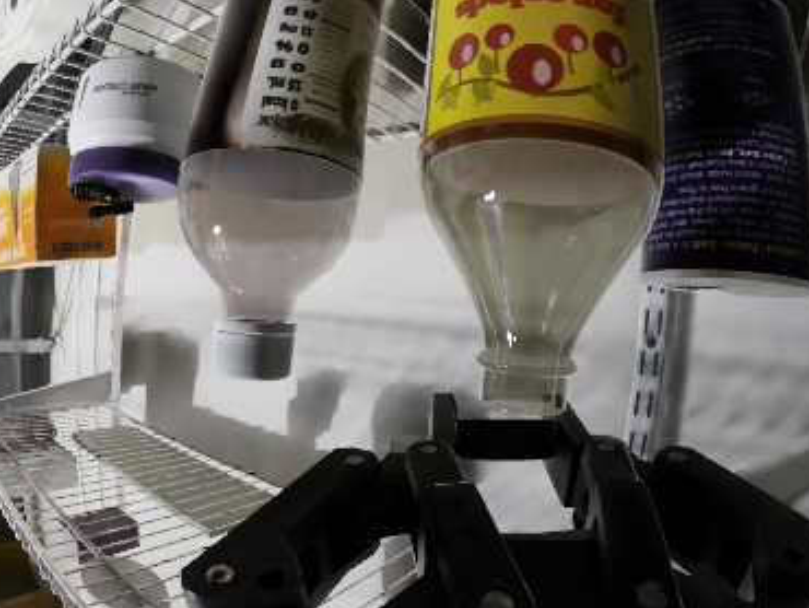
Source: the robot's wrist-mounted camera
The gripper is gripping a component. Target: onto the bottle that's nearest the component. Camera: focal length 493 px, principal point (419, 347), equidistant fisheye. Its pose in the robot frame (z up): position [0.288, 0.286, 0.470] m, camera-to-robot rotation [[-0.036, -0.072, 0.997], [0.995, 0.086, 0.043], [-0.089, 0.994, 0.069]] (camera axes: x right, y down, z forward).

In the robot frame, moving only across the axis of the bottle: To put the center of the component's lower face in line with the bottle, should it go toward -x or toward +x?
-x
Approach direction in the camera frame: [0.09, -0.99, -0.07]
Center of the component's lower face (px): (506, 420)
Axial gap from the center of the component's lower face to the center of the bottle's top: 6.2 mm
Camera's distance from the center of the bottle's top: 14.0 cm
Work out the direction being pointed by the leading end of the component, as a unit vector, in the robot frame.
[0.24, -0.06, -0.97]
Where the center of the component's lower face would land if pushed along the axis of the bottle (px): (509, 400)
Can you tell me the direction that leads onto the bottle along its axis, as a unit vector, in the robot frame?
[0.00, 0.00, -1.00]
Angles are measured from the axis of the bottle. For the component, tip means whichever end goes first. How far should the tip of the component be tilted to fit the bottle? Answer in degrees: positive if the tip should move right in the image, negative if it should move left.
+7°
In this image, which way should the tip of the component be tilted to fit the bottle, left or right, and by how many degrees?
Right, 7 degrees
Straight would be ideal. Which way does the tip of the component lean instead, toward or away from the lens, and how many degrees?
Away from the lens, 13°
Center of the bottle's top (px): (521, 407)
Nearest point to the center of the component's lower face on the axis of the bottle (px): (519, 428)
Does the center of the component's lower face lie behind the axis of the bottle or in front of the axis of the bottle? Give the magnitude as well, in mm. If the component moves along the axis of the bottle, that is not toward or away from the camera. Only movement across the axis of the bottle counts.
Unclear from this view: probably between 6.0 mm behind and 21.0 mm behind. I'd look again from closer, or from another side.
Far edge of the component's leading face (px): (508, 421)
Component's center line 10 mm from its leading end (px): (506, 452)
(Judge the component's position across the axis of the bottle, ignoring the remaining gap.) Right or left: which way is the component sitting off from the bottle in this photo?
left
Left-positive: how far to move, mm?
-3.9 mm
